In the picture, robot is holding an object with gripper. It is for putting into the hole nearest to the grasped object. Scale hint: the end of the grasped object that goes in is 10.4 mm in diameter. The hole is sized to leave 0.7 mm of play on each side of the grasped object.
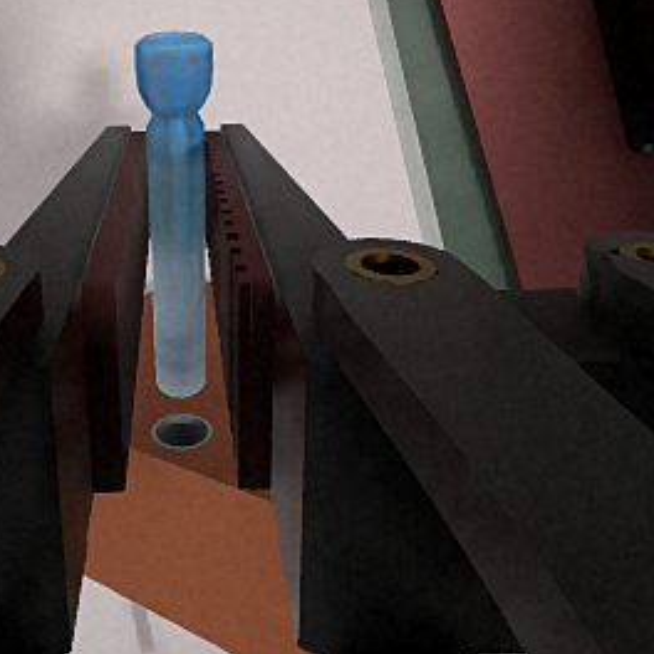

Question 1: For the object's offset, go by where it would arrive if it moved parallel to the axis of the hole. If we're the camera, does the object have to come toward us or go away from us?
away from us
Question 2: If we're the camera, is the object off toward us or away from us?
toward us
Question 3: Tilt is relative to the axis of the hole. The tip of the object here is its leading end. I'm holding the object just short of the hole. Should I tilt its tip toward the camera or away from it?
Toward the camera.
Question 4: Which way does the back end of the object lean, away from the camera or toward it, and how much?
Toward the camera, 12 degrees.
